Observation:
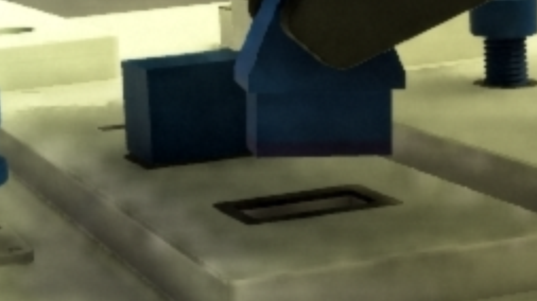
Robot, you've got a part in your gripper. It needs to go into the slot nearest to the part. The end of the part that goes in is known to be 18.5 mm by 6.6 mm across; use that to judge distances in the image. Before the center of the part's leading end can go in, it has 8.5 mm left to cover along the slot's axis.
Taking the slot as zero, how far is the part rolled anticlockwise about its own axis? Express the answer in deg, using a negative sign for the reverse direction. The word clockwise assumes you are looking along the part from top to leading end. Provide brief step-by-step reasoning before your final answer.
Across its leading end, its midline runs from x=251, y=152 to x=384, y=149
Matched to the slot, that would run from x=257, y=156 to x=376, y=145
So it's rolled about 15° clockwise
=> -15

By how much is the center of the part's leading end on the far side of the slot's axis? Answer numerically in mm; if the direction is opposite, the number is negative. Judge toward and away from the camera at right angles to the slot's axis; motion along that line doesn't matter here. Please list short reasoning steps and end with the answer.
Leading end at x=317, y=151, slot at x=304, y=203
Gap along the axis ≈ 8.5 mm
Pushed straight in, it lands at x=321, y=209
Its miss has a component of 5.8 px nearer to the camera
Scale that way ≈ 1.95 px/mm
Offset = 5.8 / 1.95 = 3.0 mm
=> -3.0

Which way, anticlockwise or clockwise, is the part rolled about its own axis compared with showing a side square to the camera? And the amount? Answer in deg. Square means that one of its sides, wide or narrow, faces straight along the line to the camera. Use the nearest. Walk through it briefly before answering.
Across its leading end, its midline runs from x=251, y=152 to x=384, y=149
Square to the camera, that would run from x=250, y=148 to x=387, y=153
So it's rolled about 15° anticlockwise
=> anticlockwise, 15°

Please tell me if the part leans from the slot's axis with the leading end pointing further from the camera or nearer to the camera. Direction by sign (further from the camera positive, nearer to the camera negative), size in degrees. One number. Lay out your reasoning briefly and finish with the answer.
Leading end at x=317, y=151
10 mm back along its center line: x=317, y=81
If it were straight, that would be at x=314, y=81
The difference has a component of 0.0 px nearer to the camera
At about 1.28 px/mm, that's 0.0 / 1.28 = 0.0 mm
Its top leans asin(0.0 / 10) = 0° that way
=> 0

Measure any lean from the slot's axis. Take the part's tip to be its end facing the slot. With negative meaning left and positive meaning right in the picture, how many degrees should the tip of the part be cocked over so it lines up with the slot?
3°

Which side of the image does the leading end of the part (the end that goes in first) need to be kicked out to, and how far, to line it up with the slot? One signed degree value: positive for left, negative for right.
-3°
